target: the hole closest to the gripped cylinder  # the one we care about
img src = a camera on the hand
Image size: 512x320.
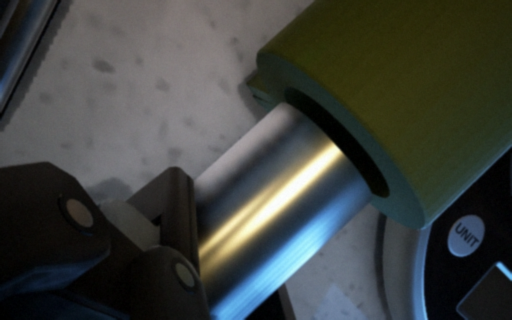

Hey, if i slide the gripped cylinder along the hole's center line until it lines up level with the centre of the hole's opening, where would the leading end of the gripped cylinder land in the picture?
(329, 147)
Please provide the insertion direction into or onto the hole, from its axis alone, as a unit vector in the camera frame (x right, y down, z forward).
[0.74, -0.67, 0.07]
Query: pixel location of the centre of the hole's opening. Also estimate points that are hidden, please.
(334, 143)
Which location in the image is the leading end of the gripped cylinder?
(324, 151)
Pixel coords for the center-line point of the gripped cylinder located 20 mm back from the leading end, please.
(261, 209)
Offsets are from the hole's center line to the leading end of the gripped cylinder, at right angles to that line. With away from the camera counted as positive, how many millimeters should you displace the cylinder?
-7 mm
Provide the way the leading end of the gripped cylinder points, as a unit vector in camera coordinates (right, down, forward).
[0.74, -0.67, 0.07]
